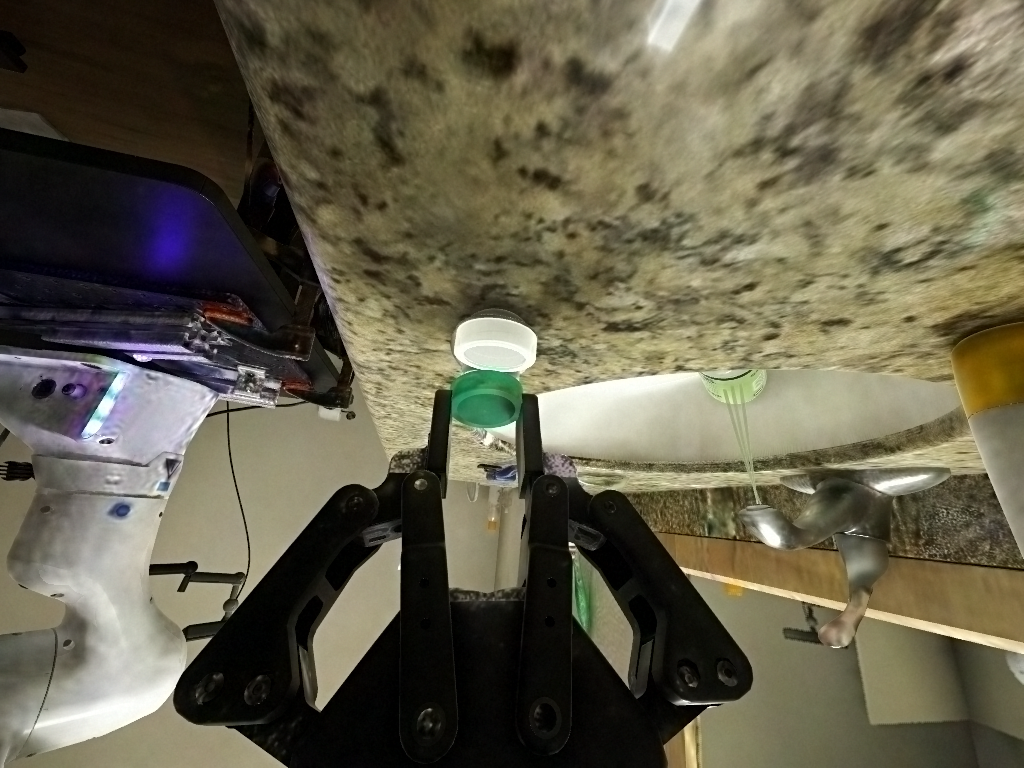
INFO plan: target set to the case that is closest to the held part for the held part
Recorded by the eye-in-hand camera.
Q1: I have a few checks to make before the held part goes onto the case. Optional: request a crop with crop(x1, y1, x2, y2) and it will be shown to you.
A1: crop(420, 310, 560, 450)
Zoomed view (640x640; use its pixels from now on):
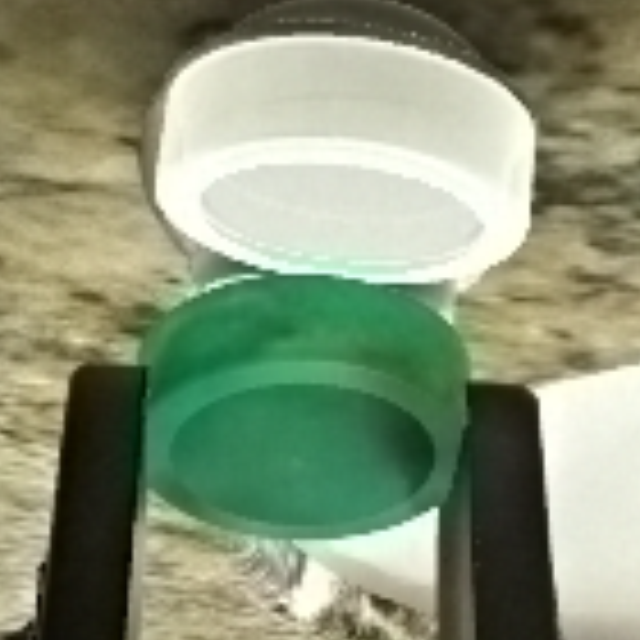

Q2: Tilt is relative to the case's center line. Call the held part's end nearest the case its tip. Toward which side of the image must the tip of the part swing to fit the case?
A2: Right

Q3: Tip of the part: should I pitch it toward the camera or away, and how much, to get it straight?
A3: Toward, 18°

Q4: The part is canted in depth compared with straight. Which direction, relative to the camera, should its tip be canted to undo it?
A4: Toward the camera

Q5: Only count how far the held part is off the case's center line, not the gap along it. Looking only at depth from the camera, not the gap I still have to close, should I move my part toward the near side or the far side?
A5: Toward the far side.

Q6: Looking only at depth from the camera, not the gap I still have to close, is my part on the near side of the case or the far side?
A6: It's on the near side.

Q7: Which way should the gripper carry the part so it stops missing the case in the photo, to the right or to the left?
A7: It should carry it to the right.

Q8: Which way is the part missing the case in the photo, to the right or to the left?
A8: It's missing it to the left.

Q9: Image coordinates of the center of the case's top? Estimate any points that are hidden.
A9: (319, 317)

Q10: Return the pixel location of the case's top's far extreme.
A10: (314, 357)

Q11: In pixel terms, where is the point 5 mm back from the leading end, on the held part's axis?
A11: (304, 420)

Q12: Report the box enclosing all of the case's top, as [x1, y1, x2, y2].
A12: [185, 269, 451, 359]

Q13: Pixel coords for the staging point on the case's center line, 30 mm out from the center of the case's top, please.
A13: (286, 615)

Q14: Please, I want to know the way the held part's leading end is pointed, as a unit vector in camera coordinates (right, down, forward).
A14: [-0.02, -0.81, 0.59]

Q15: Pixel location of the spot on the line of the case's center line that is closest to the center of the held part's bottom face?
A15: (308, 412)

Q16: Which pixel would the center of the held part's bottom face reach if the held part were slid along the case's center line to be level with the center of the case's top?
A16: (315, 274)
